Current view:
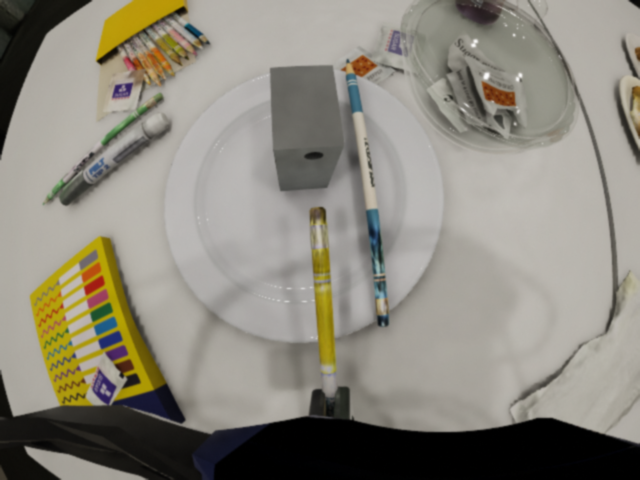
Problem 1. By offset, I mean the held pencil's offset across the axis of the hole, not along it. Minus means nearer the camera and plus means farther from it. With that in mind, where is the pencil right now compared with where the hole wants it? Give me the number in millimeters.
-5 mm
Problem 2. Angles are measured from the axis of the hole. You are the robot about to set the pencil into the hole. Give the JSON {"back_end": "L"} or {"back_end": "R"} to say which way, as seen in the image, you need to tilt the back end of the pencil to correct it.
{"back_end": "R"}
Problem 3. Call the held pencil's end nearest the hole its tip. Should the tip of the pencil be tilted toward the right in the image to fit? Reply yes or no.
no
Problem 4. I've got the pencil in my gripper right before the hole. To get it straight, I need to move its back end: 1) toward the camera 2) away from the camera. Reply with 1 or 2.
1
